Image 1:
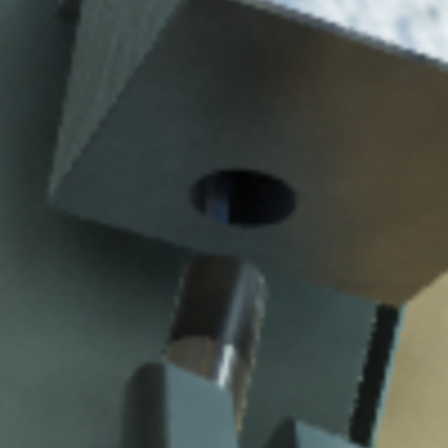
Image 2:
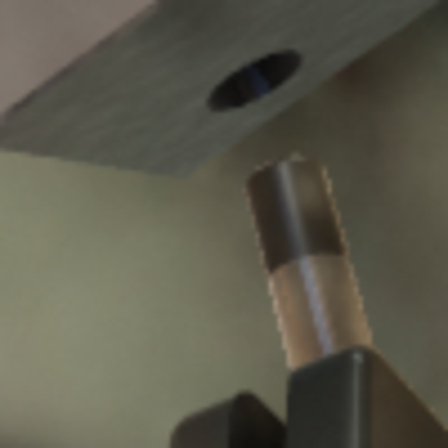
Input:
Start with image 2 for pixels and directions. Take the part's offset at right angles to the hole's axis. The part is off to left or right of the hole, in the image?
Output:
Left

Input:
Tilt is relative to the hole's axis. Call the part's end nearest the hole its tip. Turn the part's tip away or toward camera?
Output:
toward

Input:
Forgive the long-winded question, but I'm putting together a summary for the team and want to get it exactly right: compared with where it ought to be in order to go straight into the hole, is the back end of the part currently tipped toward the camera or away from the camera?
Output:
Toward

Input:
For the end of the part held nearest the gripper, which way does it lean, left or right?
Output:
left

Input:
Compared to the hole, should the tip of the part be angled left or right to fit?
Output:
Left.

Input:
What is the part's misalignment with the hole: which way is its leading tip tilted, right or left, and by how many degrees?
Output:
Right, 13 degrees
